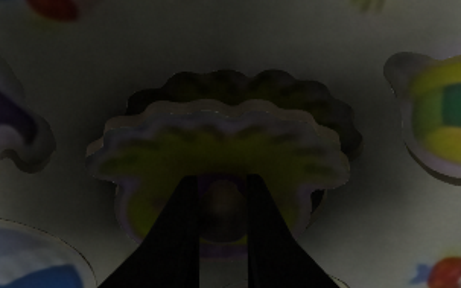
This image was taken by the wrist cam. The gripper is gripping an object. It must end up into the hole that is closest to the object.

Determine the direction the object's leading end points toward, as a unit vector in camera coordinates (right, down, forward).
[-0.09, -0.72, 0.69]
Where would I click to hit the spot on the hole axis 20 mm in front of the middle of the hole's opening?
(237, 216)
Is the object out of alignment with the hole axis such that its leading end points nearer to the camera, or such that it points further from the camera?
Nearer
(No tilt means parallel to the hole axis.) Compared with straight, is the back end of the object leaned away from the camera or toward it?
Away from the camera
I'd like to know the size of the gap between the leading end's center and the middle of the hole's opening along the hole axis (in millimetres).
7.0 mm
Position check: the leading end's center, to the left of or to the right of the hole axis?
Left
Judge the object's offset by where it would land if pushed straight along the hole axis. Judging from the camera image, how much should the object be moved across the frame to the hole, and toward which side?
4.0 mm toward the right
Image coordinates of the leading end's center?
(219, 177)
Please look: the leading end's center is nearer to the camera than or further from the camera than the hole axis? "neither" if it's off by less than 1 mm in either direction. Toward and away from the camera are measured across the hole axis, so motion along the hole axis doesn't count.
neither
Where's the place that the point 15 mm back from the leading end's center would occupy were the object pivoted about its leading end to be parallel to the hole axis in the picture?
(218, 221)
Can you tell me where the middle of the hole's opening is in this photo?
(236, 160)
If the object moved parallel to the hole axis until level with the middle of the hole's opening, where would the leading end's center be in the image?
(219, 158)
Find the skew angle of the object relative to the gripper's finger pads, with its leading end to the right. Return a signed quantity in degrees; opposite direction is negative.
0
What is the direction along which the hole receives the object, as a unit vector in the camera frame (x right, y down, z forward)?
[-0.11, -0.58, 0.81]
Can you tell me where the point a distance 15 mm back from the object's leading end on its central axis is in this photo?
(218, 229)
